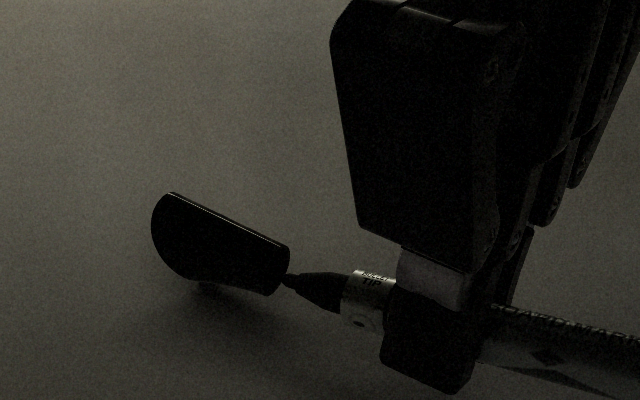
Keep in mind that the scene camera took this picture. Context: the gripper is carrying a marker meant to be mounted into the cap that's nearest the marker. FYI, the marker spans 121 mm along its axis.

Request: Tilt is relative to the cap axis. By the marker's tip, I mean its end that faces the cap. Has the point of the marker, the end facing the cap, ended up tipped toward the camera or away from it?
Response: Away from it
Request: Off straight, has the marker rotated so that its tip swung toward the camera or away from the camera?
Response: Away from the camera
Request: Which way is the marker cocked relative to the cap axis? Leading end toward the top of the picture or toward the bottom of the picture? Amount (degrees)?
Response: 8 deg down
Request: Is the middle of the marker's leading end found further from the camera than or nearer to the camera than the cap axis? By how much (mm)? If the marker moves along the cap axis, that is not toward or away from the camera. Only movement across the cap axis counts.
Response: 5 mm nearer
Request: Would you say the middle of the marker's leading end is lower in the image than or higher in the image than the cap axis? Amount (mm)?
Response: 1 mm lower
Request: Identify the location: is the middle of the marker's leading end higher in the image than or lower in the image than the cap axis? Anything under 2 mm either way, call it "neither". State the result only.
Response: neither
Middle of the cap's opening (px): [275, 270]
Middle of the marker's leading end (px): [280, 277]
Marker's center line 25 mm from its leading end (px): [358, 298]
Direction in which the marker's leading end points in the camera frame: [-0.85, -0.18, 0.49]
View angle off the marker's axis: 59 deg
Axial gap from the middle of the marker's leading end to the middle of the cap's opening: 4 mm
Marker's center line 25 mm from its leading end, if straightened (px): [359, 312]
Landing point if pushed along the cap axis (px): [267, 272]
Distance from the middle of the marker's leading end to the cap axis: 5 mm
